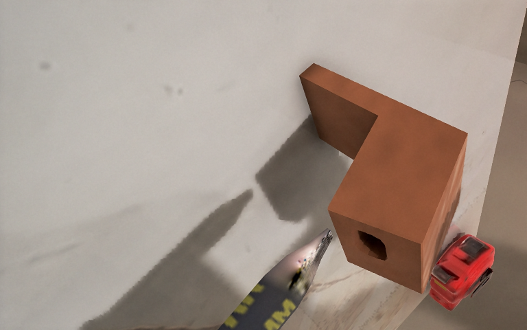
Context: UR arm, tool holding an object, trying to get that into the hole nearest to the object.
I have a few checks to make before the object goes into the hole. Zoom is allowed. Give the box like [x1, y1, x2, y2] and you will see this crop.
[150, 60, 420, 330]
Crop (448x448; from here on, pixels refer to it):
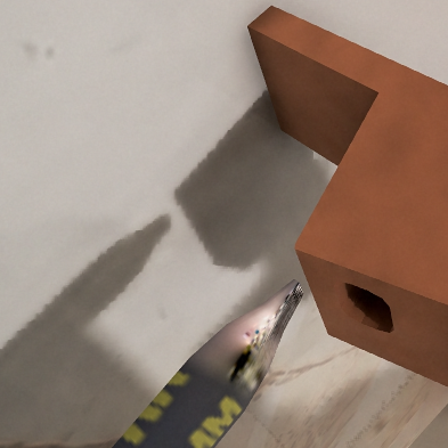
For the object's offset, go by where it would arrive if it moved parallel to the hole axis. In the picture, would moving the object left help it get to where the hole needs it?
No
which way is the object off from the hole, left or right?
left
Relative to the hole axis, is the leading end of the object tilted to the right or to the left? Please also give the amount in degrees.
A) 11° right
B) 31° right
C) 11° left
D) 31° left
A
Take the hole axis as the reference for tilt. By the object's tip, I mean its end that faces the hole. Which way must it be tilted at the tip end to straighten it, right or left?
left
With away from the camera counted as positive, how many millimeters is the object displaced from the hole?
-6.1 mm
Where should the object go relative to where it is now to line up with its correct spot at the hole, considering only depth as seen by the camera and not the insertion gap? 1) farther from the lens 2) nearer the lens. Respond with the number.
1
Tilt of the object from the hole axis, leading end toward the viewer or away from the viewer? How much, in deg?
Toward, 4°
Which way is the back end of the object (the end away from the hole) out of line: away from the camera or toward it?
Away from the camera
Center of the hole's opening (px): (364, 307)
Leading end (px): (298, 286)
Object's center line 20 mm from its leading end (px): (212, 390)
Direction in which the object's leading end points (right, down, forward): [0.67, -0.69, 0.26]
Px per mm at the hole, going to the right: 6.7
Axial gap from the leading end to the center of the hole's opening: 4.1 mm
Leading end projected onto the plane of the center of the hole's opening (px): (310, 264)
